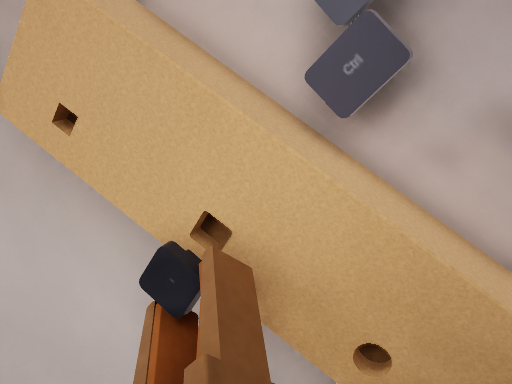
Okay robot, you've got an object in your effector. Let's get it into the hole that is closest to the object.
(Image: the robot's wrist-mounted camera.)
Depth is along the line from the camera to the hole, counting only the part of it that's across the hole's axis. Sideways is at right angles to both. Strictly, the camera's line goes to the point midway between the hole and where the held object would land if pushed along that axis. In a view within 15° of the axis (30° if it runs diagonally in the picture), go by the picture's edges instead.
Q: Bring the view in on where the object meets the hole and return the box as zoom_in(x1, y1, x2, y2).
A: zoom_in(110, 150, 260, 300)
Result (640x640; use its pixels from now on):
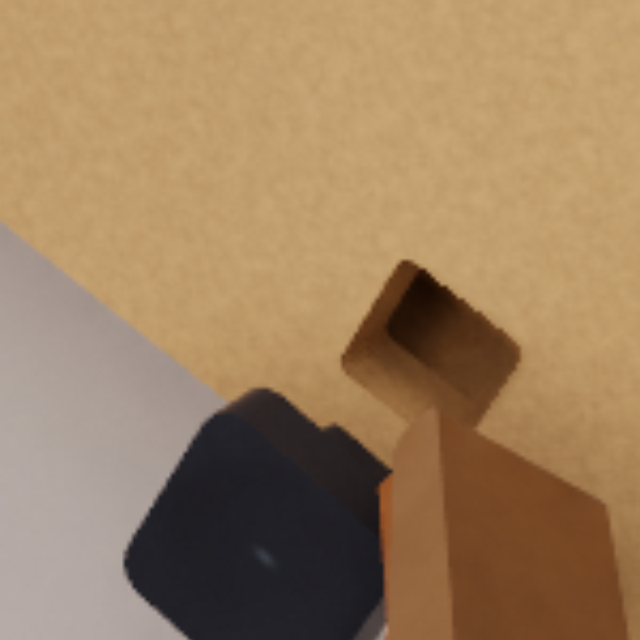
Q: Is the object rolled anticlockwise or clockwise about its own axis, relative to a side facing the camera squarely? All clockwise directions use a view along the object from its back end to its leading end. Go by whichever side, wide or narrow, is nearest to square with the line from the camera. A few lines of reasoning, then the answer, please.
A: Across its leading end, its midline runs from (301, 465) to (397, 549)
Square to the camera, that would run from (315, 451) to (383, 562)
So it's rolled about 21° anticlockwise
=> anticlockwise
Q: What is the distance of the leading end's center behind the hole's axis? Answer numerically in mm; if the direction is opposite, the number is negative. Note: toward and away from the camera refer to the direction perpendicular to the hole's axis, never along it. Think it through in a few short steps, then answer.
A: Leading end at (349, 507), hole at (429, 358)
Gap along the axis ≈ 11.5 mm
Pushed straight in, it lands at (427, 437)
Its miss has a component of 52.8 px away from the viewer
Scale that way ≈ 11.68 px/mm
Offset = 52.8 / 11.68 = 4.5 mm
=> 4.5
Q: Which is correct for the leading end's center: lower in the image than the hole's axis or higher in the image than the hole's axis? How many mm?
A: lower, 4.1 mm
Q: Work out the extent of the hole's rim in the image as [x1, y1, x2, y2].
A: [335, 254, 527, 460]
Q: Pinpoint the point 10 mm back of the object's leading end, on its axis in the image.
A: (268, 558)
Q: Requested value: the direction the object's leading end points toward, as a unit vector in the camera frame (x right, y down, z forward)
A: [0.39, -0.18, 0.90]
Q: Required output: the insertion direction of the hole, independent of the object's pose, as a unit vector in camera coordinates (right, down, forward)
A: [0.37, -0.29, 0.88]
